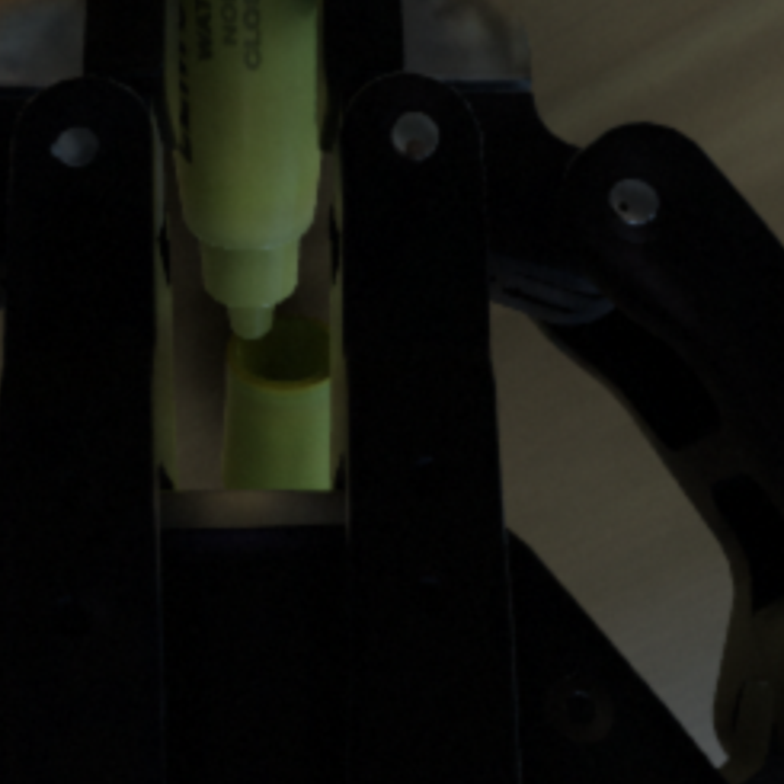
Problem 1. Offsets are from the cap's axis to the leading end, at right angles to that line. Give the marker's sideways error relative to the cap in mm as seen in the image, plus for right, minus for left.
-4 mm
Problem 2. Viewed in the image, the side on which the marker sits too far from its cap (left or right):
Left
